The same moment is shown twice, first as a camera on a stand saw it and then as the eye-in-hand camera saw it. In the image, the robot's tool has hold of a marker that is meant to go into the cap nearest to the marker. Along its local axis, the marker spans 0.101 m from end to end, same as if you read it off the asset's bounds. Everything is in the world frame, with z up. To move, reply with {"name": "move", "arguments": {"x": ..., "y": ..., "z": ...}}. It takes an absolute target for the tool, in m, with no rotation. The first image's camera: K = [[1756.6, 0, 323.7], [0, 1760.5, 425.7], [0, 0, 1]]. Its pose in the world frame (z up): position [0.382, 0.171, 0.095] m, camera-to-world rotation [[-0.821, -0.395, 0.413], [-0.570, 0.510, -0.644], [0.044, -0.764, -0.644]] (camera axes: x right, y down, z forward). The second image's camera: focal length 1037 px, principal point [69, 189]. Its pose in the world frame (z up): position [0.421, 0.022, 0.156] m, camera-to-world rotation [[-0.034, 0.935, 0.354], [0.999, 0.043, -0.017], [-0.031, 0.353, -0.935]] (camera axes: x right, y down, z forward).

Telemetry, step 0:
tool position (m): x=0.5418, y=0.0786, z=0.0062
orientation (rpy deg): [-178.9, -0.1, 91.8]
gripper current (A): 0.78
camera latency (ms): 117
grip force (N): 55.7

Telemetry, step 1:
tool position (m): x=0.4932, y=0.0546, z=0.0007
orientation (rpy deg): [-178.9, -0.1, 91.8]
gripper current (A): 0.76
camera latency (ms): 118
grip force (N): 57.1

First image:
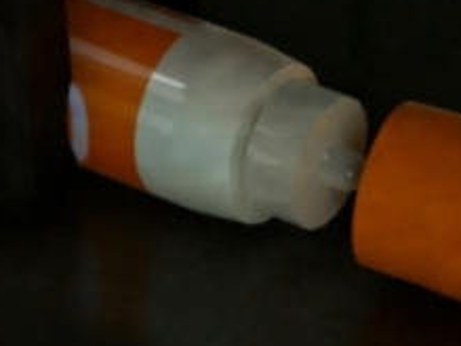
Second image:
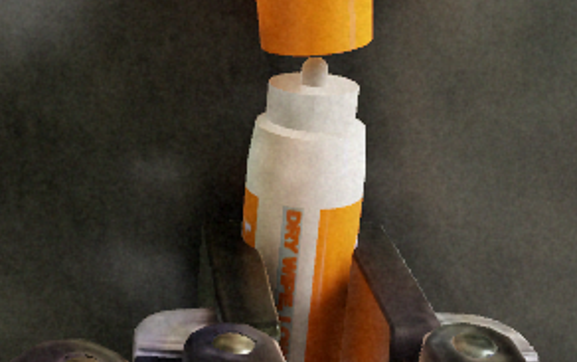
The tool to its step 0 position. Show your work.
Now at x=0.4932, y=0.0546, z=0.0007
Move by x=0.0486, y=0.0240, z=0.0055
x: 0.4932 + 0.0486 = 0.5418
y: 0.0546 + 0.0240 = 0.0786
z: 0.0007 + 0.0055 = 0.0062
So: {"name": "move", "arguments": {"x": 0.5418, "y": 0.0786, "z": 0.0062}}

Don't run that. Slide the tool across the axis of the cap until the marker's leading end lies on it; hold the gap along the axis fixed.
{"name": "move", "arguments": {"x": 0.4932, "y": 0.0546, "z": 0.0007}}

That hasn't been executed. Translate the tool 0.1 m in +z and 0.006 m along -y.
{"name": "move", "arguments": {"x": 0.4932, "y": 0.0486, "z": 0.1007}}

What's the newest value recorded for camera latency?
118 ms
